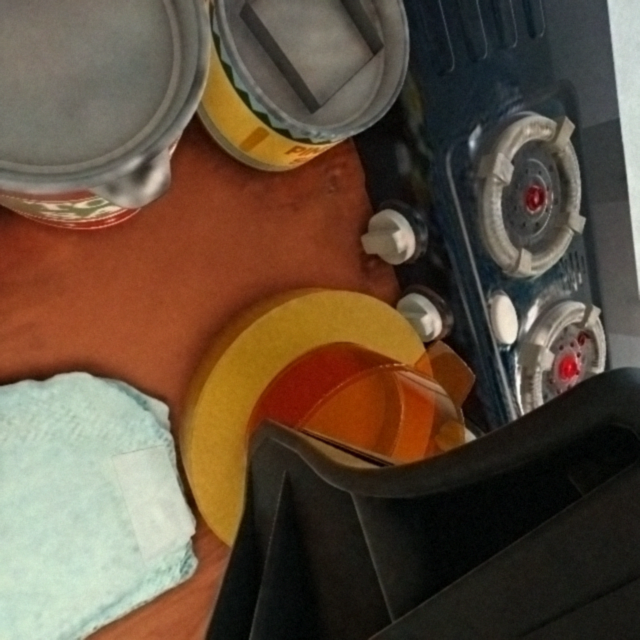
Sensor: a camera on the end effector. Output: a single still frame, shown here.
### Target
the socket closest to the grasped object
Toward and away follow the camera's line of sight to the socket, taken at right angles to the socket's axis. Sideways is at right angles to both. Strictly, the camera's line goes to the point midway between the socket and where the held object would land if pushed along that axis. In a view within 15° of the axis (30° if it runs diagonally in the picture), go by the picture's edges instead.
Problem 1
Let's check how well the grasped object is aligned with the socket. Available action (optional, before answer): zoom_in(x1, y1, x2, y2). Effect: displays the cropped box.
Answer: zoom_in(160, 240, 480, 560)
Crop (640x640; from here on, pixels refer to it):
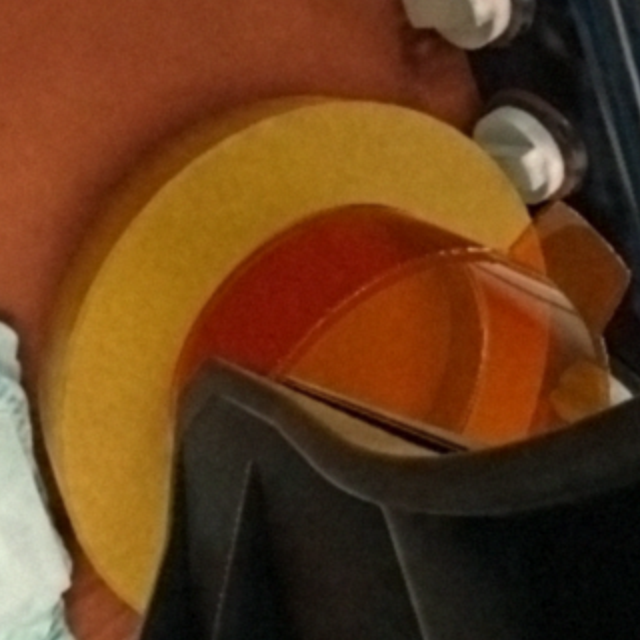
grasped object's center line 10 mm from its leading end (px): (365,401)
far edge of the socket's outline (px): (448,458)
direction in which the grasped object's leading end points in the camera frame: [-0.45, -0.21, 0.87]

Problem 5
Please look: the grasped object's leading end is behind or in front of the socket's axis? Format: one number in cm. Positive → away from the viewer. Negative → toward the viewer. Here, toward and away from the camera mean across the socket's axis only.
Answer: -0.78
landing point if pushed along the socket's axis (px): (325,365)
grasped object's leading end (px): (344,380)
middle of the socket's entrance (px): (346,379)
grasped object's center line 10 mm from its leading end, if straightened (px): (367,397)
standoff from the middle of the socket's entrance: 0.91 cm
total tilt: 5°
